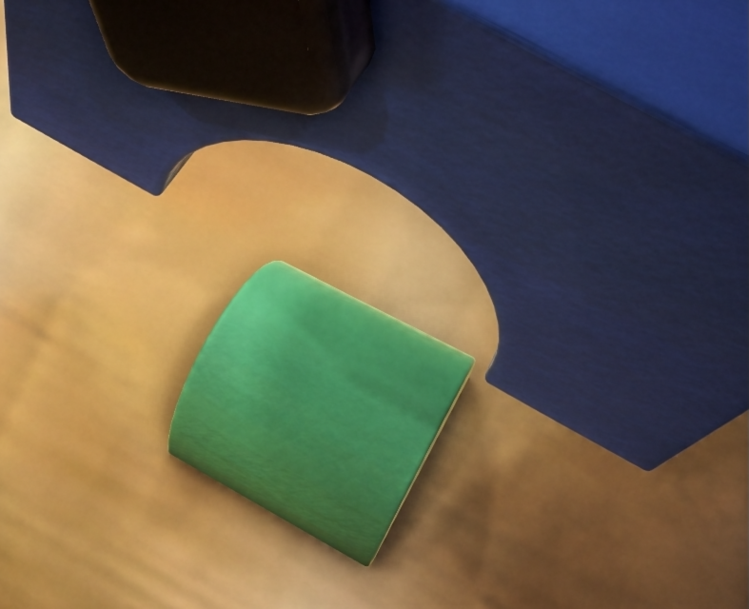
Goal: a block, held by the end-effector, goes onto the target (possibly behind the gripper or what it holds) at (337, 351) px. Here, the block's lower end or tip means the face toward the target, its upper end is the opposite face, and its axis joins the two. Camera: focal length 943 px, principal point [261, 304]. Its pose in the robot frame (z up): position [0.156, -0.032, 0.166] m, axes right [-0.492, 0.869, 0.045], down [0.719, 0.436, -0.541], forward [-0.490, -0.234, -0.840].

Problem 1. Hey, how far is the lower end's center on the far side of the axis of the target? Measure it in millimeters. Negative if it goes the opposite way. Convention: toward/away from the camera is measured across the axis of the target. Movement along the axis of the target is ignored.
+1.5

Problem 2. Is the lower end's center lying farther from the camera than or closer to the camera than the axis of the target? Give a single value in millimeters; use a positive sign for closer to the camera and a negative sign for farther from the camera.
-1.5

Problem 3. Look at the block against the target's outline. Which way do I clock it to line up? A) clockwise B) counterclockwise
A

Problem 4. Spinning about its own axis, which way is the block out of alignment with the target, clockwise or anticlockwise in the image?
It's out anticlockwise.

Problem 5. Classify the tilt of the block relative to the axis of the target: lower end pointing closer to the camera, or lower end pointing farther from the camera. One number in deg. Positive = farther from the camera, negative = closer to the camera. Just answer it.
+1.1

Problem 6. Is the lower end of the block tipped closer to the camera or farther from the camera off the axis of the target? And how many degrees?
farther, 1.1°

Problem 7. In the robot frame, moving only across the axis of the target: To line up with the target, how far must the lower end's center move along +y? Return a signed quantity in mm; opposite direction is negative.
-0.6

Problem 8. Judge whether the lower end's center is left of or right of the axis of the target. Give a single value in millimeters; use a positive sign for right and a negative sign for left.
+1.1

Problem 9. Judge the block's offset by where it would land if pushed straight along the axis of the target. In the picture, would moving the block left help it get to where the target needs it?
Yes

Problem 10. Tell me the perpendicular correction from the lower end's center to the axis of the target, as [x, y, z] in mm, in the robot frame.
[1.8, -0.6, 0.0]

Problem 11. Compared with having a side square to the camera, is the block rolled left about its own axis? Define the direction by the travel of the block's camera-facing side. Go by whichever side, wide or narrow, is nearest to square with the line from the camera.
yes

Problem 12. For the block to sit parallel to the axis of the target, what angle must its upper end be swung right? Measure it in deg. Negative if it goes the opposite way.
-8.6

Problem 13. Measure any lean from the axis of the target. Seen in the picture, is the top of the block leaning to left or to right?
right

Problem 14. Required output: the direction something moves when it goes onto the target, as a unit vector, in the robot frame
[0.00, 0.00, -1.00]

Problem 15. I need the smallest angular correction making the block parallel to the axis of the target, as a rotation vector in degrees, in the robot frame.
[9, 1, 0]
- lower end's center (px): [387, 173]
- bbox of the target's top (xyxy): [214, 272, 454, 439]
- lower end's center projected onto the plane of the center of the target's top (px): [346, 344]
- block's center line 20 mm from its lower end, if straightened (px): [421, 33]
